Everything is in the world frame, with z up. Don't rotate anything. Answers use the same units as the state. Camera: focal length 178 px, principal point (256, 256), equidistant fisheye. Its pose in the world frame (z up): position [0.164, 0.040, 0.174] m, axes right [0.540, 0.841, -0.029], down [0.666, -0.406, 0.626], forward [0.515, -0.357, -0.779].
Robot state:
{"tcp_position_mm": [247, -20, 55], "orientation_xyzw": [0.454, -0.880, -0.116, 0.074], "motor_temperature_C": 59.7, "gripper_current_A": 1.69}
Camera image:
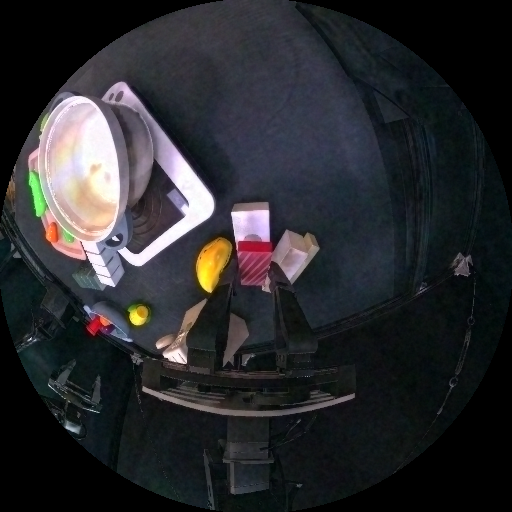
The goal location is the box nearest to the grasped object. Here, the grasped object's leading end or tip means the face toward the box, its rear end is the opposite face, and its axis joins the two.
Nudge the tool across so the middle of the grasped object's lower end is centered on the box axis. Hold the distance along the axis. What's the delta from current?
[-3, 0, 0]
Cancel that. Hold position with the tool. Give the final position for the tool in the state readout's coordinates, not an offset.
[247, -20, 55]
